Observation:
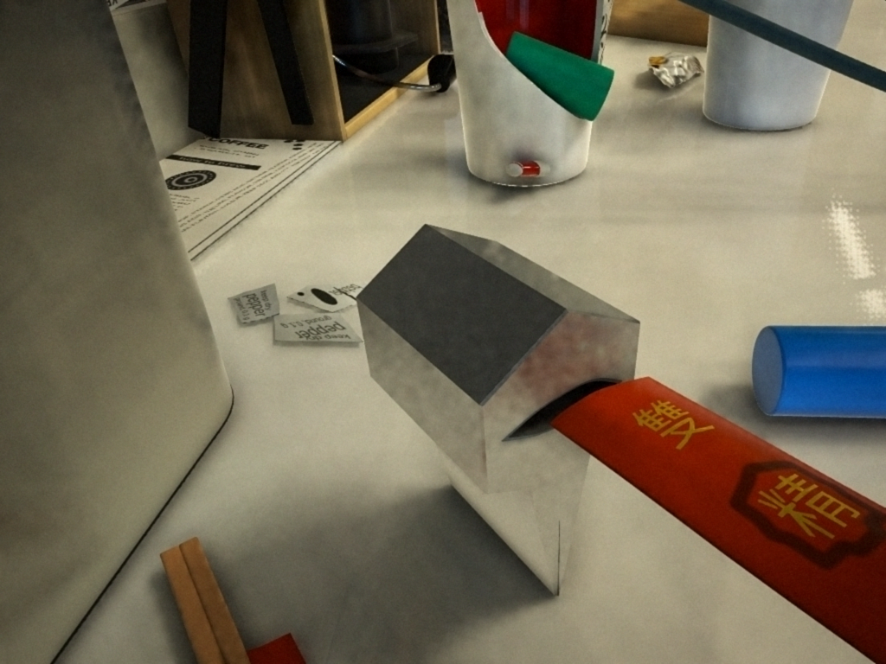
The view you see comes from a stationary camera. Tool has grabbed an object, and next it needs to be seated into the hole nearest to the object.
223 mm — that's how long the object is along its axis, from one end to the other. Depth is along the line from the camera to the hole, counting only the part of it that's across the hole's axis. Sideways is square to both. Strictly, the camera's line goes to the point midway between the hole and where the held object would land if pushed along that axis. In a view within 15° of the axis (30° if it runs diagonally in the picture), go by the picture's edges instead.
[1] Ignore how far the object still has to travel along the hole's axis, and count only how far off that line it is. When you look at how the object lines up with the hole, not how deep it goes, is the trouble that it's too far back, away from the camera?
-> Yes
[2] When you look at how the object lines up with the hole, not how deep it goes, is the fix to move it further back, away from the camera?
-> No
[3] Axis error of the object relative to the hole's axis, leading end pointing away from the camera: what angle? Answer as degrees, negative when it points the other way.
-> +3
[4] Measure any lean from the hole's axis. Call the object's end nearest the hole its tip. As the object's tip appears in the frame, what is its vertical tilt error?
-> Tip tilted down
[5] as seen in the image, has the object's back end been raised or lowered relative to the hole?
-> it's been raised.
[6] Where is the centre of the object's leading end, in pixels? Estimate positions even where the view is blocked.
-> [598, 397]
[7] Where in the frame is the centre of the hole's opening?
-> [565, 407]
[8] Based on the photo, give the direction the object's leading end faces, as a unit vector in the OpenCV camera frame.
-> [-0.54, -0.38, 0.75]
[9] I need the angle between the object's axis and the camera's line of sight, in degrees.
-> 56 degrees
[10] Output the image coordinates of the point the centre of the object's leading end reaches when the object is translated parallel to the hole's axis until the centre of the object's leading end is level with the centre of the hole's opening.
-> [590, 391]
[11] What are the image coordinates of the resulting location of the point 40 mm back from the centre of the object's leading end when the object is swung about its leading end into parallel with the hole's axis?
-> [779, 524]
